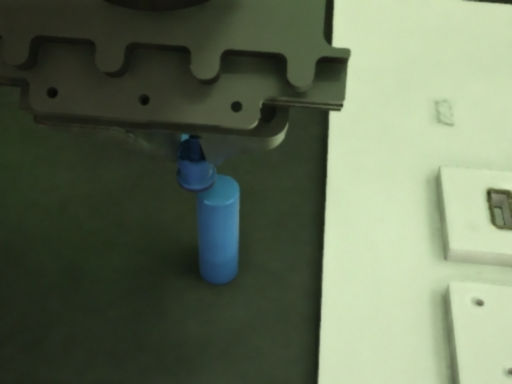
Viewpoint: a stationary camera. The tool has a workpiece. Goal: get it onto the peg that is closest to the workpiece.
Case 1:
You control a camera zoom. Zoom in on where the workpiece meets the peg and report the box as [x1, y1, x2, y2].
[90, 90, 250, 250]
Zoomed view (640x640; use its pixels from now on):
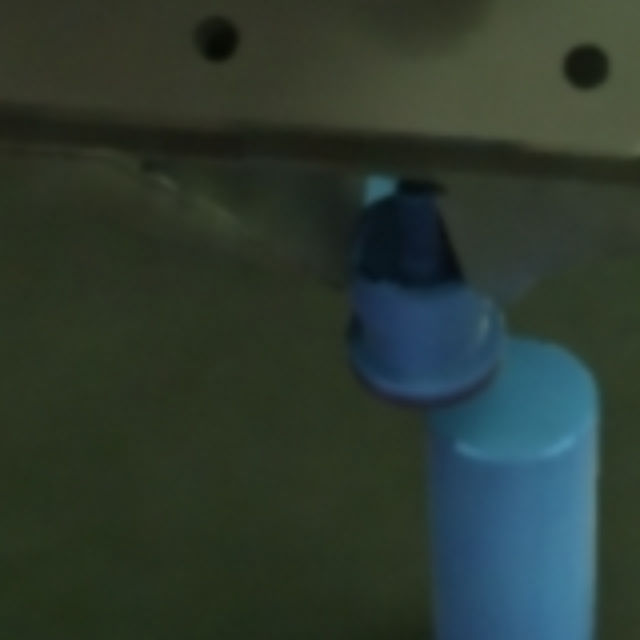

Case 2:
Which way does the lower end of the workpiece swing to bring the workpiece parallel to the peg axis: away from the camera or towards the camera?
towards

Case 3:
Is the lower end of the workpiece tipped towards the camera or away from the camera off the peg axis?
away

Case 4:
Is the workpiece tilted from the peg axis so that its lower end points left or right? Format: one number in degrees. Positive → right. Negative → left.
1

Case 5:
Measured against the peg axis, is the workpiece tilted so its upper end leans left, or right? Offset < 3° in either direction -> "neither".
neither
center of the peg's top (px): x=511, y=395
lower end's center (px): x=426, y=352
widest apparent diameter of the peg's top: 174 px
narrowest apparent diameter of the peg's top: 124 px
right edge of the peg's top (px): x=598, y=392
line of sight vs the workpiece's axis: 40°
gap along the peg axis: 0.0047 m
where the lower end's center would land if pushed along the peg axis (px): x=428, y=388
